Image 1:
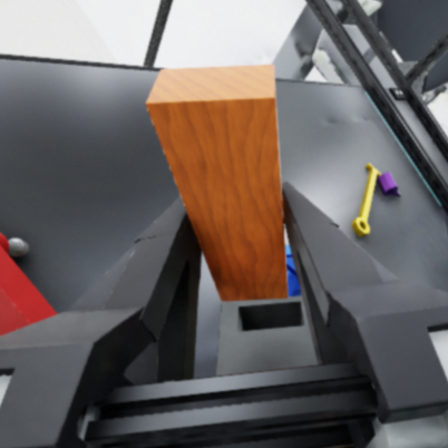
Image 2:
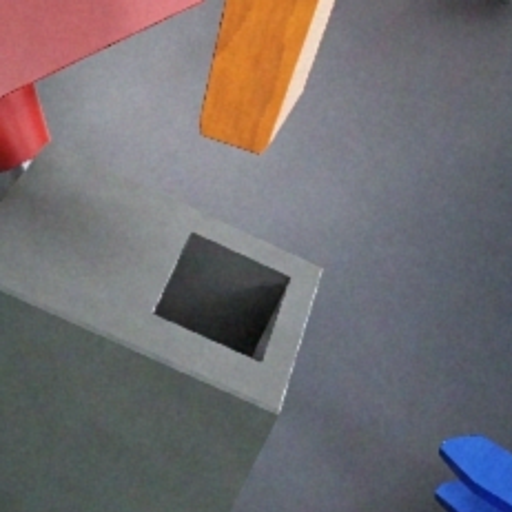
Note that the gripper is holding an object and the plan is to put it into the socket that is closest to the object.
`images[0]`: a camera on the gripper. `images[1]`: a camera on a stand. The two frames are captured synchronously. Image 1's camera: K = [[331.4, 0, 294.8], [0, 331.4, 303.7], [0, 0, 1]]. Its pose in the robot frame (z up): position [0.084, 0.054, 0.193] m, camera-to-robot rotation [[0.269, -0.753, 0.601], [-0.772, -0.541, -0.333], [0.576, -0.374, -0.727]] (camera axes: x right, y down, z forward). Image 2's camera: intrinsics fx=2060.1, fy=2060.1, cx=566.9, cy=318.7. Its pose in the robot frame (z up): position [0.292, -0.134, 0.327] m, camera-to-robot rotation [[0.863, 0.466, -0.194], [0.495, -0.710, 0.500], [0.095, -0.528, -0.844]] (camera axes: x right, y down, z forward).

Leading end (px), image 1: [255, 292]
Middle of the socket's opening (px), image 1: [270, 315]
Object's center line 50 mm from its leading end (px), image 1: [237, 202]
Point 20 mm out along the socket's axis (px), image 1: [267, 288]
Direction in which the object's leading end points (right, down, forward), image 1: [0.02, 0.57, 0.82]
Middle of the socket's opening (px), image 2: [225, 294]
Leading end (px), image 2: [249, 117]
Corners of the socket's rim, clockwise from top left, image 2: [191, 230], [291, 277], [262, 363], [151, 313]
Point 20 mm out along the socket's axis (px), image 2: [277, 185]
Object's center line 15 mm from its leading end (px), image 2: [275, 26]
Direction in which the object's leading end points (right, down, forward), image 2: [-0.32, 0.88, 0.36]
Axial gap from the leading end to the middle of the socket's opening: 26.1 mm
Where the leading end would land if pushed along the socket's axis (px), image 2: [182, 259]
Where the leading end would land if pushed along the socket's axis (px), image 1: [261, 328]

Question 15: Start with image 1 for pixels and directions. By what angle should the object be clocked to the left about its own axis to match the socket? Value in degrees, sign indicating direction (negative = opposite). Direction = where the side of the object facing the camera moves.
-3

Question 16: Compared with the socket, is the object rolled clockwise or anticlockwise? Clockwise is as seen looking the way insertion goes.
Clockwise

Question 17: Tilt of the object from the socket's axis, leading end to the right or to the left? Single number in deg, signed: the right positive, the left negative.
1

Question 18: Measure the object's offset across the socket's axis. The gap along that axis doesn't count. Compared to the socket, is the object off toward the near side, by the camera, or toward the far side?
Toward the near side, 7.7 mm.

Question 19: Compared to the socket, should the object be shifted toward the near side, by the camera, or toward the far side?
Toward the far side, 7.7 mm.

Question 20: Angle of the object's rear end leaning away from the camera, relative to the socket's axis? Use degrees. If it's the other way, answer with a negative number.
-9

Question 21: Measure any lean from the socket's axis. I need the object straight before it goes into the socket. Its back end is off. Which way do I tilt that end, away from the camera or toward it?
Away from the camera.

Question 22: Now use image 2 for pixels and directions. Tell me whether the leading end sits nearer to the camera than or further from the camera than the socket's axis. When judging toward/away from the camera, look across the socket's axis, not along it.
Further

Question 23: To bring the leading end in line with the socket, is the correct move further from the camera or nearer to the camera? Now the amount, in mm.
Nearer, 5.1 mm
